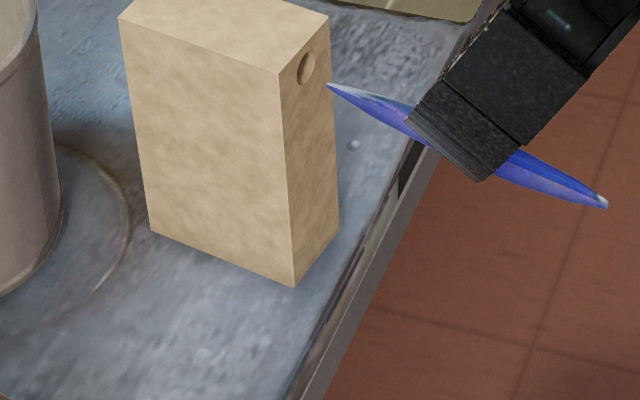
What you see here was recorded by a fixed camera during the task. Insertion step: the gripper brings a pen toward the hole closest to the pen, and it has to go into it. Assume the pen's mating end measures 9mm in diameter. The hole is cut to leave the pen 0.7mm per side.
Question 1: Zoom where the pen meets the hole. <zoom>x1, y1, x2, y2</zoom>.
<zoom>250, 30, 400, 180</zoom>
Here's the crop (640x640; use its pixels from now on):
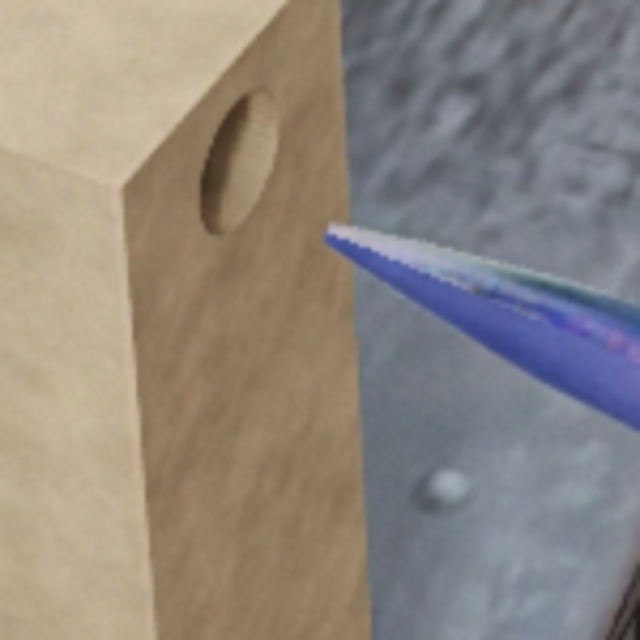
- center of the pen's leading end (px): [327, 232]
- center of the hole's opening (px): [239, 161]
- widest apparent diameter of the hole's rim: 156 px
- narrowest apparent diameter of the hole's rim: 64 px
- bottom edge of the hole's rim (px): [213, 235]
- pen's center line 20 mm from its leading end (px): [596, 348]
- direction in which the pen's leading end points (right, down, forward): [-0.88, -0.40, 0.27]
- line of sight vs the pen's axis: 73°
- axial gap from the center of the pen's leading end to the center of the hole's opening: 7 mm
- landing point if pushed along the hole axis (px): [237, 200]
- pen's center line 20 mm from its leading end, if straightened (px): [593, 326]
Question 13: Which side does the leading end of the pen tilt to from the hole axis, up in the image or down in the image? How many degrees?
up, 4°
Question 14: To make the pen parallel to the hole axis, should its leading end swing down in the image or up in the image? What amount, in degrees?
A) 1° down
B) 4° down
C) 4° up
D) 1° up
B
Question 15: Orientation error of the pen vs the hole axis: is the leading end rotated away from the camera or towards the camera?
towards
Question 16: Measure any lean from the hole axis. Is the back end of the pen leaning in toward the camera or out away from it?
away
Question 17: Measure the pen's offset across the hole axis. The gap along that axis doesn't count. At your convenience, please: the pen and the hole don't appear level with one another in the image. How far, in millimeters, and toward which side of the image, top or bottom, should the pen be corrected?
Toward the top, 2 mm
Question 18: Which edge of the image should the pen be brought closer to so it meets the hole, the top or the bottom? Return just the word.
top
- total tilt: 8°
